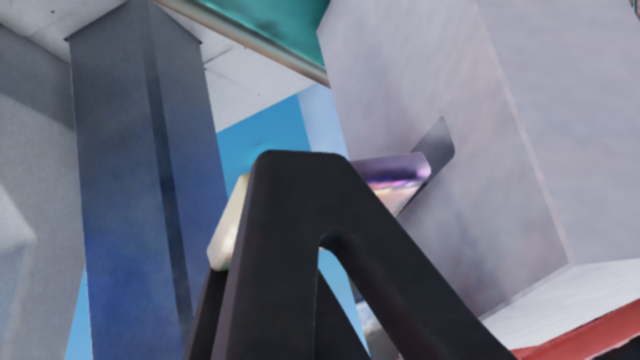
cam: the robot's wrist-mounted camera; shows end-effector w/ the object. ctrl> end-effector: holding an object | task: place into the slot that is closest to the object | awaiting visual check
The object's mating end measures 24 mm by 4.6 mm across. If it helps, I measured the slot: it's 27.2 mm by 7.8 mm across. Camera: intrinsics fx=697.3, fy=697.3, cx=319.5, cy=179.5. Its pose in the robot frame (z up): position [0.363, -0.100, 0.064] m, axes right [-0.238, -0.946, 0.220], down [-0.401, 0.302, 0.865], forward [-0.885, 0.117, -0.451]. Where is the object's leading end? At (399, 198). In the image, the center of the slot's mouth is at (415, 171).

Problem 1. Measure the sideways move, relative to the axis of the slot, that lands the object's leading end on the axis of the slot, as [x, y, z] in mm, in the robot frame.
[1.9, -1.2, -4.0]
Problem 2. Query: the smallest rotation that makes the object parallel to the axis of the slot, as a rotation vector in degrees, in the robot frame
[-6, 4, 3]
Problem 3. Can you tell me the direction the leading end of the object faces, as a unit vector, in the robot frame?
[-0.58, -0.81, -0.13]
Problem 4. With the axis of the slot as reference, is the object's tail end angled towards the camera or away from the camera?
Towards
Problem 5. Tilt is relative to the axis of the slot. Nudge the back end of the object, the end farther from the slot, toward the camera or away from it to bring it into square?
Away from it
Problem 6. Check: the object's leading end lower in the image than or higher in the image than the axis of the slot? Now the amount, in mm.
Lower, 4.6 mm
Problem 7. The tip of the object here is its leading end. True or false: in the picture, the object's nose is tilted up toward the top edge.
True
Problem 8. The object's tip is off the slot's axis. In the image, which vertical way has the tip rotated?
Up
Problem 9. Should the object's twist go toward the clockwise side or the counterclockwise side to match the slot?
clockwise
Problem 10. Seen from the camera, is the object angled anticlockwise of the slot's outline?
Yes
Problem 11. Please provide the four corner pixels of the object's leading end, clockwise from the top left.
(423, 148), (435, 171), (377, 241), (368, 221)
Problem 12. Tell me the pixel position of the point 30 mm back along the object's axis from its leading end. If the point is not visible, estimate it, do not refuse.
(244, 223)
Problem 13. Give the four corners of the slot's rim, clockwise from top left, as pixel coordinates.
(443, 112), (456, 153), (390, 222), (381, 186)
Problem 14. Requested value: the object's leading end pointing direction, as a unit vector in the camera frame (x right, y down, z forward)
[0.87, -0.12, 0.47]
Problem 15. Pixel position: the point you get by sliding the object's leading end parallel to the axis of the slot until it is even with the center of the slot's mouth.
(416, 197)
